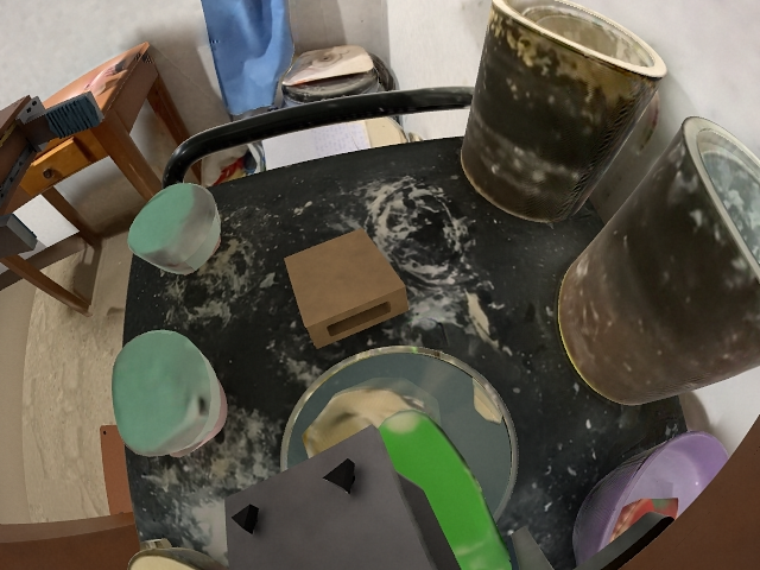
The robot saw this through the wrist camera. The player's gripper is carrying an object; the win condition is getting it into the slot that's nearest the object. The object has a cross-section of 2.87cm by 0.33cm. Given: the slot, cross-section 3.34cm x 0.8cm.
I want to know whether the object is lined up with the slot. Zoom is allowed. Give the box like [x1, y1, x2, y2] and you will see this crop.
[240, 150, 660, 570]
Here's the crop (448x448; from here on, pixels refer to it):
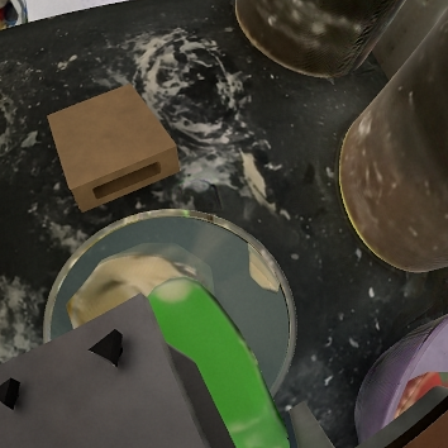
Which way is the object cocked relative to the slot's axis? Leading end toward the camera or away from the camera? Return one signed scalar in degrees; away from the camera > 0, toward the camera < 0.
-9
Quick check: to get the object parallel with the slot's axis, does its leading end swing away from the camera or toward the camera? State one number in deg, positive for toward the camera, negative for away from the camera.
-9
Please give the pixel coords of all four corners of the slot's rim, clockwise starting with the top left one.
[91, 188], [159, 160], [162, 172], [96, 199]
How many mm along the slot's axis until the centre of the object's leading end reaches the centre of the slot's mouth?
53.6 mm
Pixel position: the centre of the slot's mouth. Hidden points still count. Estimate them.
[127, 180]
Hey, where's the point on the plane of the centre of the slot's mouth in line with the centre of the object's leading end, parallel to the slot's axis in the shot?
[118, 185]
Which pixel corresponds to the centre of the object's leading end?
[165, 280]
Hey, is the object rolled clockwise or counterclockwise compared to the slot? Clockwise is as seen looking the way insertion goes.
clockwise
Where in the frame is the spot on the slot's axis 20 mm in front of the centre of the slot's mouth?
[143, 211]
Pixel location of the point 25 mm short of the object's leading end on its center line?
[198, 339]
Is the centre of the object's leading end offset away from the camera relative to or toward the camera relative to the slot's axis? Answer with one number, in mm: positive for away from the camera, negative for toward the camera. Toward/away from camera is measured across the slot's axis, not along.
0.0
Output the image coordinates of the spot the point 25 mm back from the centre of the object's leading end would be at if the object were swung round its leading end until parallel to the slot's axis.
[195, 338]
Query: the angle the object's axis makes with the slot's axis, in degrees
9
